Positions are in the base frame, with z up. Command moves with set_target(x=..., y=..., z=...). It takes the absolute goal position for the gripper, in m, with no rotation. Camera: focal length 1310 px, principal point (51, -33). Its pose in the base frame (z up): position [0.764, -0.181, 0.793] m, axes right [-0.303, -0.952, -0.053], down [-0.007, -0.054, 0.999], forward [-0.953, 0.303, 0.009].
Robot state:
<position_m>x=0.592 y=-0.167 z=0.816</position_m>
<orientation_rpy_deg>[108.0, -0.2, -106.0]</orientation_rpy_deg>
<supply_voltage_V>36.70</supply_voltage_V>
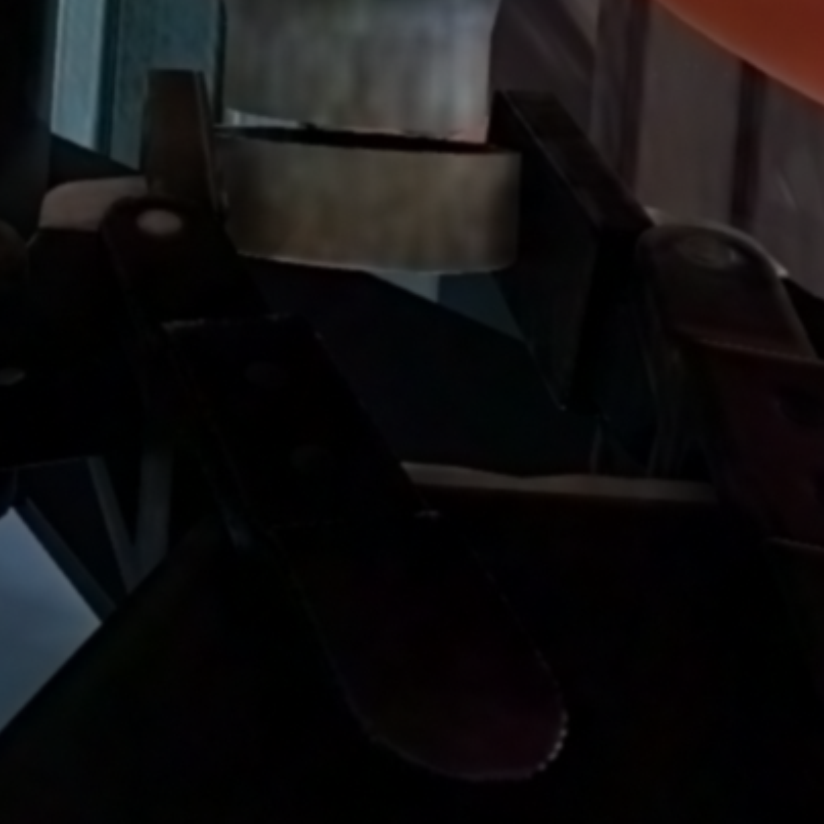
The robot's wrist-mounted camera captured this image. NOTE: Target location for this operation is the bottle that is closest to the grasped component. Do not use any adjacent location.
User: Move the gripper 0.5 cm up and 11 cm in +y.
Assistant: set_target(x=0.592, y=-0.057, z=0.821)

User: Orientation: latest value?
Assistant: [108.0, -0.2, -106.0]
